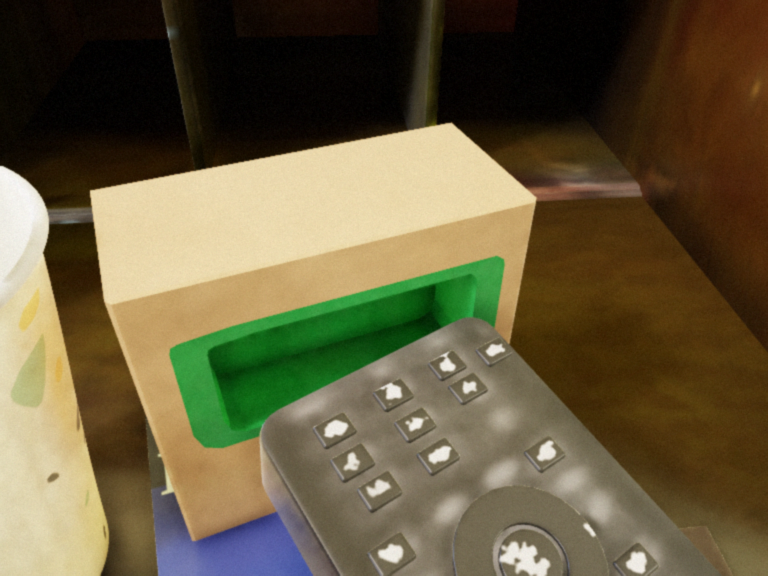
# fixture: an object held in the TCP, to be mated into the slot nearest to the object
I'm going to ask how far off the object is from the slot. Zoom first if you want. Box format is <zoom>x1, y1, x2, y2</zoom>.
<zoom>70, 106, 540, 576</zoom>
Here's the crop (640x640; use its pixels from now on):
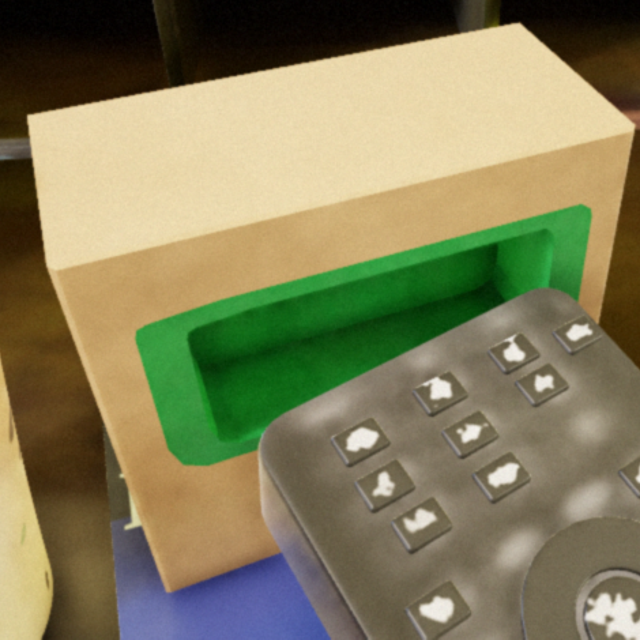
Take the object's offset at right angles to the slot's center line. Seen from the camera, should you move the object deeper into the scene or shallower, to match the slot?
Shallower
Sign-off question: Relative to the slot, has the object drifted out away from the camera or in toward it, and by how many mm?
Out away from the camera, 5 mm
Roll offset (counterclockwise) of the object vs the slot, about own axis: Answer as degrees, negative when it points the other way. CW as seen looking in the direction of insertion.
-1
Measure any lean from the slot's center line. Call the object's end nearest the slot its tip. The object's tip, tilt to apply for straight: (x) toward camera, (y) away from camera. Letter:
y
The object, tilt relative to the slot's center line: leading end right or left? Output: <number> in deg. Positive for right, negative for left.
-8
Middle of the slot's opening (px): x=385, y=338
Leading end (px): x=406, y=384
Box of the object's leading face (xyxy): [256, 278, 546, 495]
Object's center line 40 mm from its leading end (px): x=563, y=598
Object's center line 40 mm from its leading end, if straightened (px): x=521, y=602
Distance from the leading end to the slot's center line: 5 mm
